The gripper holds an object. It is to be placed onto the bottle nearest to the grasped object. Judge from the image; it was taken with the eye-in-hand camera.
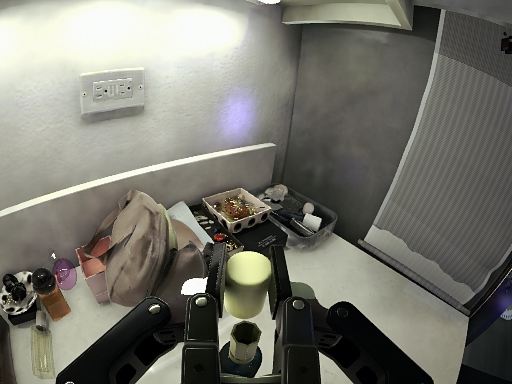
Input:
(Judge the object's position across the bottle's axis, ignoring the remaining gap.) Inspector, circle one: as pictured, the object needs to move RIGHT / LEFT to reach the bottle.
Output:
Right
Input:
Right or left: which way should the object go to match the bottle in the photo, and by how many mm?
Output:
Right, 4 mm
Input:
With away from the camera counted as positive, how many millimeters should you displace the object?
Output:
-11 mm
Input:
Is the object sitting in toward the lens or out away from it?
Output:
out
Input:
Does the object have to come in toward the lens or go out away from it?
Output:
in
